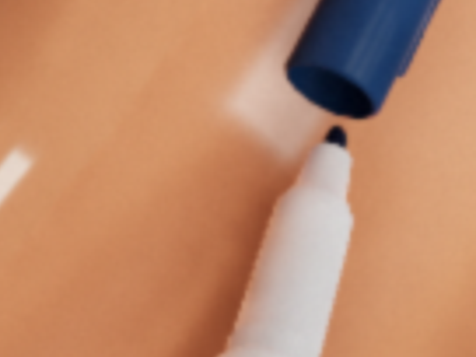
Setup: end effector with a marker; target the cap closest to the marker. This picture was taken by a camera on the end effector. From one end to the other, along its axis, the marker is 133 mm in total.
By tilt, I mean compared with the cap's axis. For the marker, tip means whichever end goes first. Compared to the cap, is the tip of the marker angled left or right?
Left.
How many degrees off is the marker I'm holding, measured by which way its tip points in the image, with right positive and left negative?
-7°
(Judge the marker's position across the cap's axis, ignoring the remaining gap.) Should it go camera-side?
Yes.
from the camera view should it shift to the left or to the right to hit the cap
to the left
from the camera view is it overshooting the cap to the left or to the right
to the right
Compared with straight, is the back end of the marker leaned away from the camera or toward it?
Toward the camera
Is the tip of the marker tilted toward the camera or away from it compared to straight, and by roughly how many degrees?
Away from the camera, 21°
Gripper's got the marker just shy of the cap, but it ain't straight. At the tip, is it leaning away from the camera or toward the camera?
Away
